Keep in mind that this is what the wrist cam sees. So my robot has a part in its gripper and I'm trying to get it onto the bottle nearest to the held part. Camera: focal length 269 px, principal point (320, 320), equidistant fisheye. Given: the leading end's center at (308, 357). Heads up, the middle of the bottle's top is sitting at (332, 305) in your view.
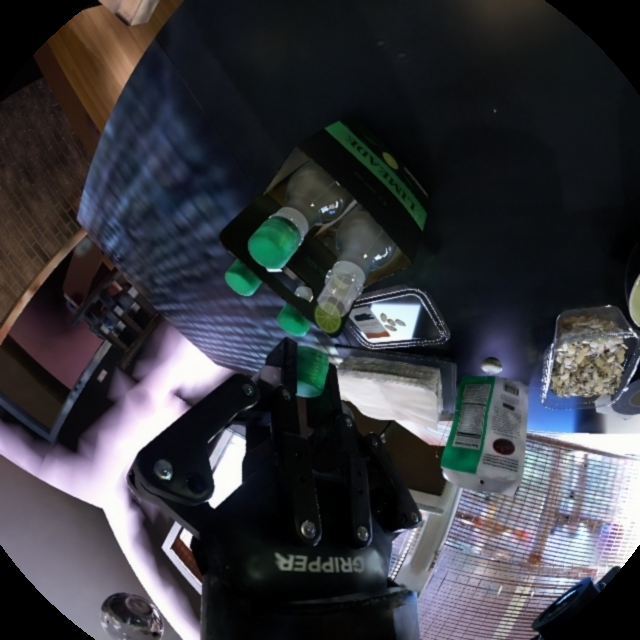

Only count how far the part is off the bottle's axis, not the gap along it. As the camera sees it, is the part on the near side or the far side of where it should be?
the far side
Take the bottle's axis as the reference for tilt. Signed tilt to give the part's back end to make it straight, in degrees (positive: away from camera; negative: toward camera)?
+7°
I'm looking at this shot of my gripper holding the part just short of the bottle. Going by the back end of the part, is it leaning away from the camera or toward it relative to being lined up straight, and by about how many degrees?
Toward the camera, 7°
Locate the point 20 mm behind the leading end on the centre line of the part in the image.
(299, 387)
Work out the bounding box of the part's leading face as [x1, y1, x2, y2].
[287, 345, 329, 367]
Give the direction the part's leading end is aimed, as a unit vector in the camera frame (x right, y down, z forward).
[0.20, -0.78, 0.59]
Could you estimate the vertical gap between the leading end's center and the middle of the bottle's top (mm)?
33 mm
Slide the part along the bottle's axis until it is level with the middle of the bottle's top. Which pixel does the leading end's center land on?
(330, 314)
